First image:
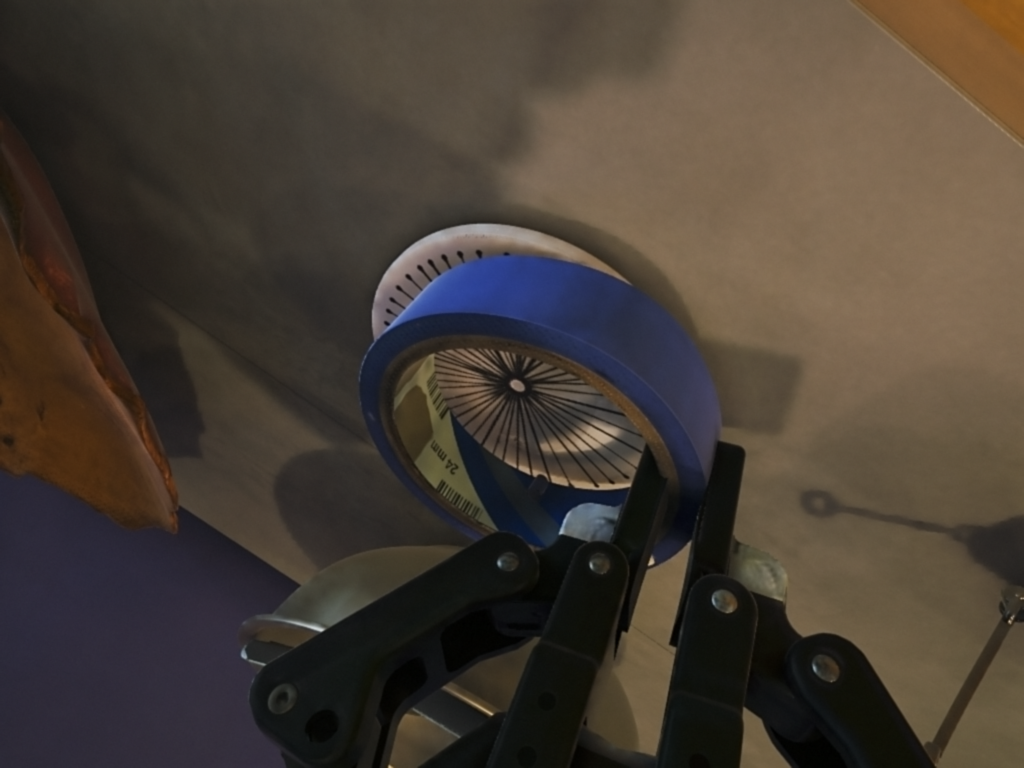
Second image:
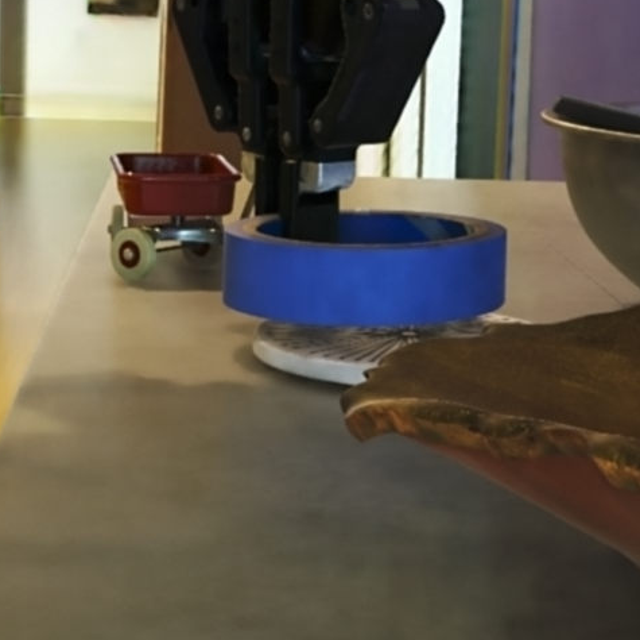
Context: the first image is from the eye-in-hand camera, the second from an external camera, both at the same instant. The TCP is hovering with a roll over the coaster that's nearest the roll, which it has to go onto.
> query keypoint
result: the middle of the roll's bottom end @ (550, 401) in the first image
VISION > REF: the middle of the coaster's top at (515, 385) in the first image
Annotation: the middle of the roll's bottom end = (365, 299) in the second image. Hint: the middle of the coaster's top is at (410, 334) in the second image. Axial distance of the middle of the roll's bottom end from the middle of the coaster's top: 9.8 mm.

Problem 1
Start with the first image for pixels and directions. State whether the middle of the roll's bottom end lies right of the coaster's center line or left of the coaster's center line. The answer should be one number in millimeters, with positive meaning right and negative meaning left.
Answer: 11
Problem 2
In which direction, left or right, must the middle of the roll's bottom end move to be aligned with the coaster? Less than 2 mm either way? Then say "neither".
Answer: Left
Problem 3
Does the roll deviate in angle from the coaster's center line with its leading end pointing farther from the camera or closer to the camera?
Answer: Farther
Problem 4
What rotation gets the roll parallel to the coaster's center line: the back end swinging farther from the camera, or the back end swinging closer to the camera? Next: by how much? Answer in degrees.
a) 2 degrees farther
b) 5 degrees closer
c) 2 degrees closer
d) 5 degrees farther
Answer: a
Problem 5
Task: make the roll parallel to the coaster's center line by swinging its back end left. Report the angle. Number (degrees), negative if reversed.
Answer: 0
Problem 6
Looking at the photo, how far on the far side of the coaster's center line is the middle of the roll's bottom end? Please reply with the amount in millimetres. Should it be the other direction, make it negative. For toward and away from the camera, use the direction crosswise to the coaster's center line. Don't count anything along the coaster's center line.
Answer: -13
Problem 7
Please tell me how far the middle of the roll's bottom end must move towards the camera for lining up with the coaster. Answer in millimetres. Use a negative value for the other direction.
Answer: -13
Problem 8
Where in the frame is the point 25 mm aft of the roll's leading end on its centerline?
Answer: (517, 464)
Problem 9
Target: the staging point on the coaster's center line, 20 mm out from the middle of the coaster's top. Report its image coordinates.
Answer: (488, 430)
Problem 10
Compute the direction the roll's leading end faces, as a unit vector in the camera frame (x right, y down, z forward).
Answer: [0.38, -0.63, 0.67]
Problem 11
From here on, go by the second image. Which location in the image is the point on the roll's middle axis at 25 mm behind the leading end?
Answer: (365, 225)
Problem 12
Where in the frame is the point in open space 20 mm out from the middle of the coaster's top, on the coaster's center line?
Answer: (412, 274)
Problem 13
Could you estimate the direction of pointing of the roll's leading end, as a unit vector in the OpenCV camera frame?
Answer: [-0.01, 1.00, 0.08]
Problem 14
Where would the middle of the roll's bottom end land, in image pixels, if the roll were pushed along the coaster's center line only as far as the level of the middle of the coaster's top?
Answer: (363, 327)
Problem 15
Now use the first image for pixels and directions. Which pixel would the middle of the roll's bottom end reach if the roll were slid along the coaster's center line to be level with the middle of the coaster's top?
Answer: (562, 379)
